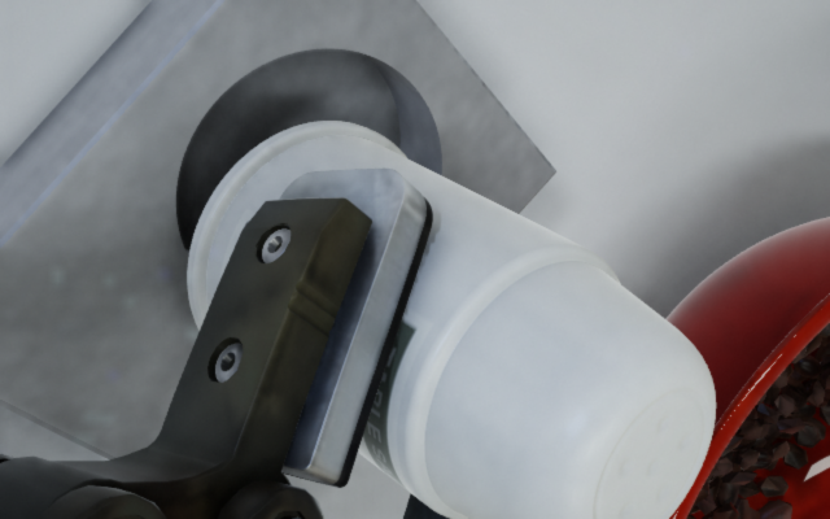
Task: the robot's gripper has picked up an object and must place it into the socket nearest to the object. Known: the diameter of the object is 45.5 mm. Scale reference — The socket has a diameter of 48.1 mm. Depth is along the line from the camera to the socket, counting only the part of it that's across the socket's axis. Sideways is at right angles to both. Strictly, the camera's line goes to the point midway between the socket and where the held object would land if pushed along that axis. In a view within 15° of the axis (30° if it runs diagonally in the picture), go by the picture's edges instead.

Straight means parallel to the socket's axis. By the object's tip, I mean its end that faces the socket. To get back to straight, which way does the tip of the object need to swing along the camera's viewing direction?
Away from the camera
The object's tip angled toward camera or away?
toward
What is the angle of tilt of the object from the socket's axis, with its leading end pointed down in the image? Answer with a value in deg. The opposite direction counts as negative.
+9
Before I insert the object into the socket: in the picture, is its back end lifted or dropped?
Lifted
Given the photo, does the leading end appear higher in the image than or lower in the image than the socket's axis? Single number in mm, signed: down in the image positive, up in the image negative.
+8.1
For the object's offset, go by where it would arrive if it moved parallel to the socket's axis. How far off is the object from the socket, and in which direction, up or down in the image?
8.1 mm down
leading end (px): (312, 253)
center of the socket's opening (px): (318, 190)
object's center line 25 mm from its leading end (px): (402, 310)
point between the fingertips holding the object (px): (454, 256)
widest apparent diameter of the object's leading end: 273 px
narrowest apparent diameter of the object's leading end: 213 px
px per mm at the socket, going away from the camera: 5.1
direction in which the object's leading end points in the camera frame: [-0.61, -0.34, 0.71]
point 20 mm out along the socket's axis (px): (368, 237)
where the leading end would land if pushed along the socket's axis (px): (300, 241)
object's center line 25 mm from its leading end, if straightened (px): (376, 322)
